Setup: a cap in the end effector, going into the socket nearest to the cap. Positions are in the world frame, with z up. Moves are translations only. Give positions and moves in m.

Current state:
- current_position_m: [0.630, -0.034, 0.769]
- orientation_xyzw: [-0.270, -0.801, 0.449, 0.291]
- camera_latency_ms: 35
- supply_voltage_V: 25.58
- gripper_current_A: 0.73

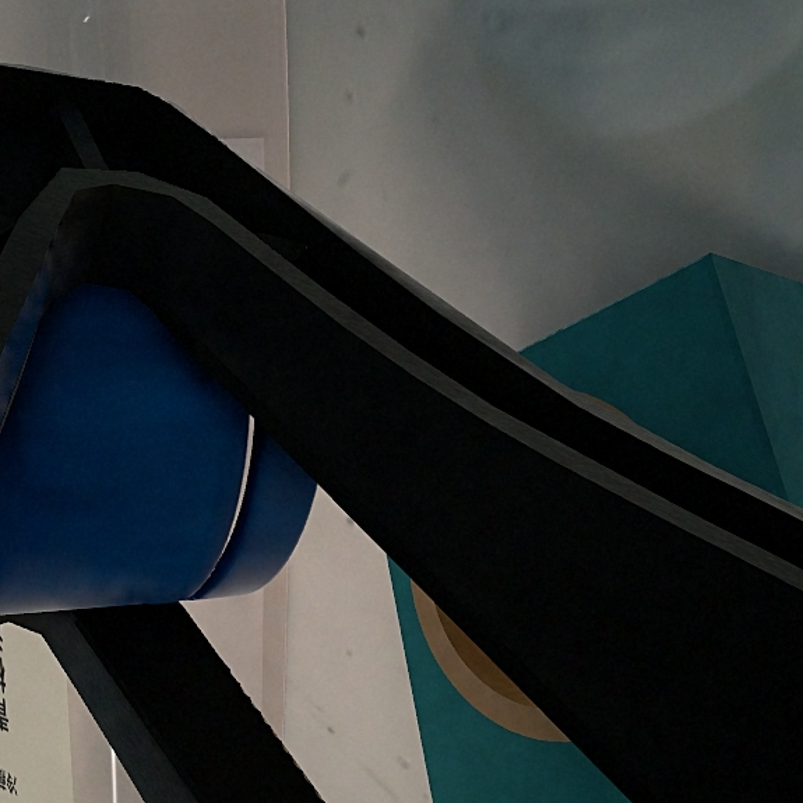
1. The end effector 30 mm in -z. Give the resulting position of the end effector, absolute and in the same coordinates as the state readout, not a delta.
[0.630, -0.034, 0.739]
